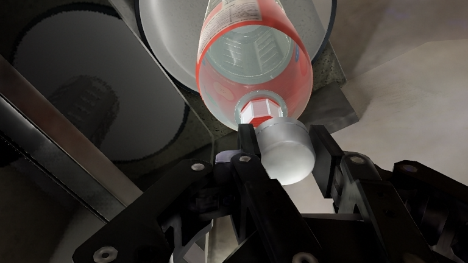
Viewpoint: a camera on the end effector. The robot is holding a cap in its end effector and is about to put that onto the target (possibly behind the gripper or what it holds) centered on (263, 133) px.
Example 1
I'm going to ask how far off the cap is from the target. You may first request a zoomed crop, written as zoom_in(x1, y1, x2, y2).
zoom_in(200, 70, 340, 210)
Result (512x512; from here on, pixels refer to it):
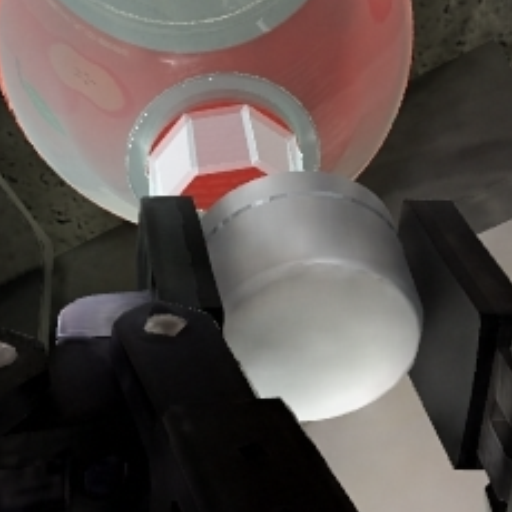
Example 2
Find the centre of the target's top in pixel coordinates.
(233, 230)
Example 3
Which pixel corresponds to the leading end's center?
(290, 254)
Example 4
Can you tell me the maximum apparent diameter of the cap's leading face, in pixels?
213 px
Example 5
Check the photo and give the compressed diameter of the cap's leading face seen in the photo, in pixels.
159 px
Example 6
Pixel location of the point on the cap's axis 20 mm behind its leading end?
(313, 350)
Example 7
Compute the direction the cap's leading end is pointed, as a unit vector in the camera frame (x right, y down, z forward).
[-0.04, -0.62, 0.78]
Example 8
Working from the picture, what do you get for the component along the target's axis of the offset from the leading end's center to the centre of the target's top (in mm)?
7.0 mm
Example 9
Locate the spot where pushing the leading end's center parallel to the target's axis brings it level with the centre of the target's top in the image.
(284, 228)
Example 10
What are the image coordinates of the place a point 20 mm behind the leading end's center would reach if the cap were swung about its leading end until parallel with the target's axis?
(309, 340)
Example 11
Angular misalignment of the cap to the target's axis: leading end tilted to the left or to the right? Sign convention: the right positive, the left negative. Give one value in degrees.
-1
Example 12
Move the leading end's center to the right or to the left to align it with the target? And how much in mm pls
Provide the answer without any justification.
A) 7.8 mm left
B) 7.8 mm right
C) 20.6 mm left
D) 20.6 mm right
A
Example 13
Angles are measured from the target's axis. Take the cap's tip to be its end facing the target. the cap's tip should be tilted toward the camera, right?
no
